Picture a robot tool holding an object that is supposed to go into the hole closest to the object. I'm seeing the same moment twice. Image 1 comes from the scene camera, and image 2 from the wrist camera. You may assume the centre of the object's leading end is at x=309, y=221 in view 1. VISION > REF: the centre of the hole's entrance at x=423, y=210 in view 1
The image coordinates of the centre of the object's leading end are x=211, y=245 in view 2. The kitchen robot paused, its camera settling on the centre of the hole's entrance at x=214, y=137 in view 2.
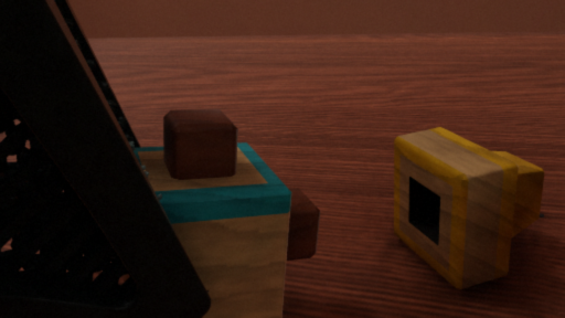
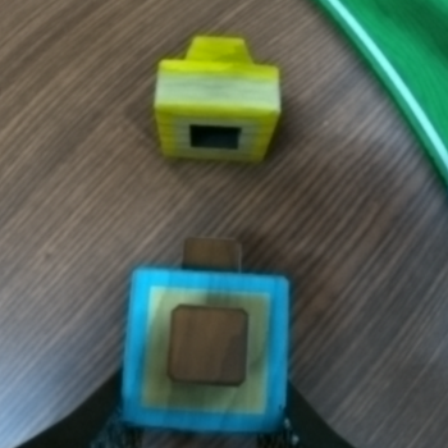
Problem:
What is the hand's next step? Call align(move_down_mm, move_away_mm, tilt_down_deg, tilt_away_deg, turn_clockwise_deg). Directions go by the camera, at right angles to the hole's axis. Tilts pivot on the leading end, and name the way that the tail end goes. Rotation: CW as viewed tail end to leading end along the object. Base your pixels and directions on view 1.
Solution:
align(4.1, 2.9, 8, 4, 0)
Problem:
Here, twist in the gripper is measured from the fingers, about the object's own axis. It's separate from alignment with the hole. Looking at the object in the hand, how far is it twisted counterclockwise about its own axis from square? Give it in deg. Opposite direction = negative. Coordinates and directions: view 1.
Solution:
-1
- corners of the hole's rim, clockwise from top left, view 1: x=409, y=175, x=440, y=196, x=438, y=246, x=408, y=222
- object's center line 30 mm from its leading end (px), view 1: x=184, y=234
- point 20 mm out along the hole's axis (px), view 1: x=354, y=228
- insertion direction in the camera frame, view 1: [0.94, -0.20, 0.29]
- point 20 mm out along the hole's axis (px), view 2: x=211, y=204
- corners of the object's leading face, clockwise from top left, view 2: x=183, y=233, x=242, y=236, x=236, y=255, x=184, y=252
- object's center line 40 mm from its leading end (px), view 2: x=201, y=412
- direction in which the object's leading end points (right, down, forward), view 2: [0.06, -0.96, 0.28]
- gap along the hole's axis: 31.9 mm
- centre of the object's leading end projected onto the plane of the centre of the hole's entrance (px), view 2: x=216, y=129
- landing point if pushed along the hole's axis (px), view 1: x=424, y=193
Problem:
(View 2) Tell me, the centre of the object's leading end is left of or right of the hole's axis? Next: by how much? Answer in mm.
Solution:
right, 0.4 mm
